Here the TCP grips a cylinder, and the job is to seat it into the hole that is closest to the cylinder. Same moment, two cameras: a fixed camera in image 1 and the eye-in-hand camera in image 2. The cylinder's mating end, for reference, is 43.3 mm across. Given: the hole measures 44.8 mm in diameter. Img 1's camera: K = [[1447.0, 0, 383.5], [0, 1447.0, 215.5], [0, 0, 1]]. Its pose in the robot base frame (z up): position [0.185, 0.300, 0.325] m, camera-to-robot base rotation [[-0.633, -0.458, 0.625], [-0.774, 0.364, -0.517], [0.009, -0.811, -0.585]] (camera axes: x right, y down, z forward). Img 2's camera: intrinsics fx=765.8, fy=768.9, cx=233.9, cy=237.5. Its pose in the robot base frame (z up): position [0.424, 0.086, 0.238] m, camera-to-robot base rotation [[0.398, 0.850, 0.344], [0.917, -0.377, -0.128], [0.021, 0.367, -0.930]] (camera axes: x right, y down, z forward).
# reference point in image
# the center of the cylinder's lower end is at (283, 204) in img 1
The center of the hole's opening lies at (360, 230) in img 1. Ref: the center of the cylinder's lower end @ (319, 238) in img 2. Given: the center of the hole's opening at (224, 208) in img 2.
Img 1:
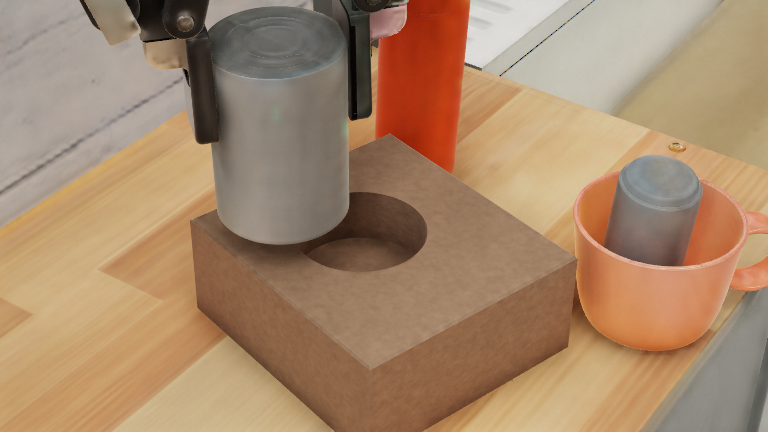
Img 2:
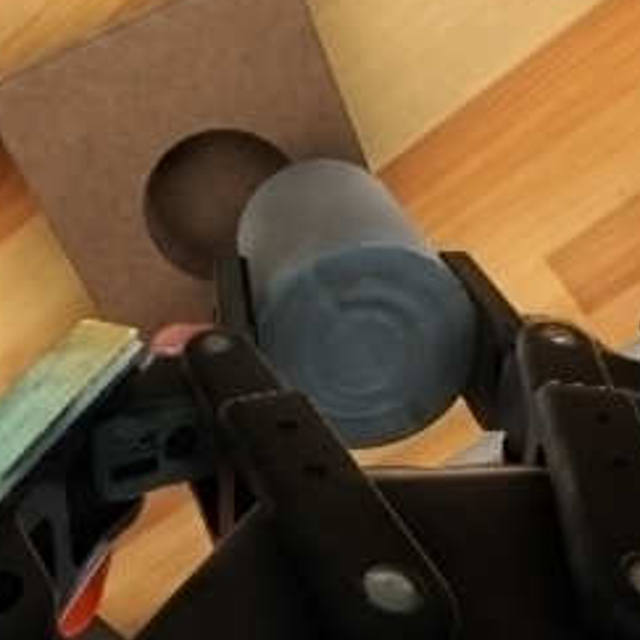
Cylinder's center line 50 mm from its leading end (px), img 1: (276, 73)
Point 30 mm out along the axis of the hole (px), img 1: (360, 155)
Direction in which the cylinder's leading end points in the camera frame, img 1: [0.00, 0.80, 0.60]
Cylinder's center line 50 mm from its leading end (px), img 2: (353, 324)
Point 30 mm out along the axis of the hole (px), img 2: (225, 250)
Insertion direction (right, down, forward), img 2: [-0.02, -0.37, 0.93]
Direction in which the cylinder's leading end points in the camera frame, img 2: [-0.04, -0.35, 0.94]
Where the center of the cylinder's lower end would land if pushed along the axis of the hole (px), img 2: (313, 222)
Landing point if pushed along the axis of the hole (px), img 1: (284, 234)
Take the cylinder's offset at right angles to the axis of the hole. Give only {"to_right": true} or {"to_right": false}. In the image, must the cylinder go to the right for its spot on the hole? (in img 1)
{"to_right": true}
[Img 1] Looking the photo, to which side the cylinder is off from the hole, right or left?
Left
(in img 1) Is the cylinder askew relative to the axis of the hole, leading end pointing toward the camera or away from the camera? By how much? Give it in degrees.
Away, 1 degree
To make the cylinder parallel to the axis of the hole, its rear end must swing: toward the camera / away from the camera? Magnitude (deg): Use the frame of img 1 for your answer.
Away, 1 degree
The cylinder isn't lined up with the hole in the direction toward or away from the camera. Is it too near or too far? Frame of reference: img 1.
Too near
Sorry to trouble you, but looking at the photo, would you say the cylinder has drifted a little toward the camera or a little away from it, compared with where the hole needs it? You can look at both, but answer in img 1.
toward
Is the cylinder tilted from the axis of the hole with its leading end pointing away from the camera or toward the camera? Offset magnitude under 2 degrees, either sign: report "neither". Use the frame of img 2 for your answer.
neither
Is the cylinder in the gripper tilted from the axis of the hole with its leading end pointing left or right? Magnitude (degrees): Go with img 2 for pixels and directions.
Left, 1 degree
